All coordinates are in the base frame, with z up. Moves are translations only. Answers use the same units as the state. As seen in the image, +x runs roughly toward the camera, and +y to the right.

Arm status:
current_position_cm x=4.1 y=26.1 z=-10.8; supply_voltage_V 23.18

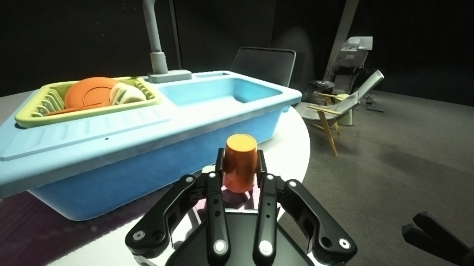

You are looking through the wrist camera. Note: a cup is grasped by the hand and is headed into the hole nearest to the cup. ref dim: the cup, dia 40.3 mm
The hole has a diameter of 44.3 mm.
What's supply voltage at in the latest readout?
23.18 V
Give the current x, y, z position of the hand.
x=4.1 y=26.1 z=-10.8
